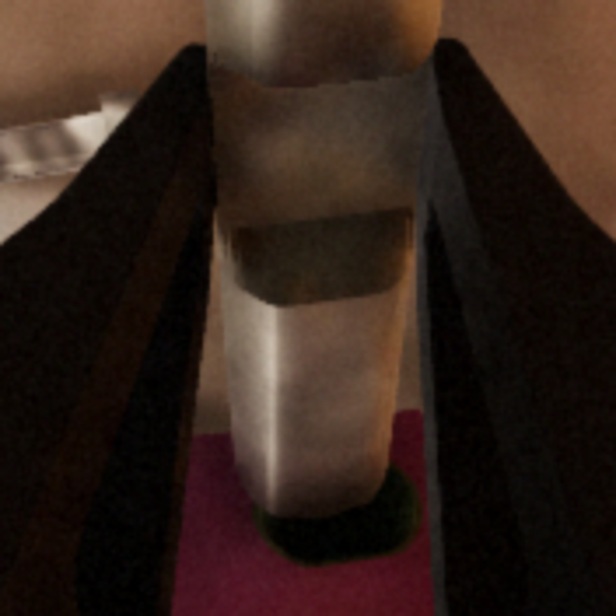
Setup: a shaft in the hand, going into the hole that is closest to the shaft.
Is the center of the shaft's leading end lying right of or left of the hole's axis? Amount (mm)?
left, 3.7 mm
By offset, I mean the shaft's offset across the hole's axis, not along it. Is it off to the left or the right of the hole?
left
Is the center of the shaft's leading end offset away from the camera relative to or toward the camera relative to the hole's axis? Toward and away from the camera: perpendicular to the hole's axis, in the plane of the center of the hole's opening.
away
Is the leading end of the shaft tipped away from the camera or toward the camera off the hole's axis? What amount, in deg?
away, 12 degrees
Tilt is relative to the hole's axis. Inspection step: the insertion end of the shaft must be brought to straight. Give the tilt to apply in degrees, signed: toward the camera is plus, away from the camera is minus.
12°
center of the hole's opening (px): (337, 507)
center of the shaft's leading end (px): (310, 463)
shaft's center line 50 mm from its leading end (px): (315, 235)
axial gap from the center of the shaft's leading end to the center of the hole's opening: 3.5 mm
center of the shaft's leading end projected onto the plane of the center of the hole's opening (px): (310, 479)
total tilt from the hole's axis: 12 degrees
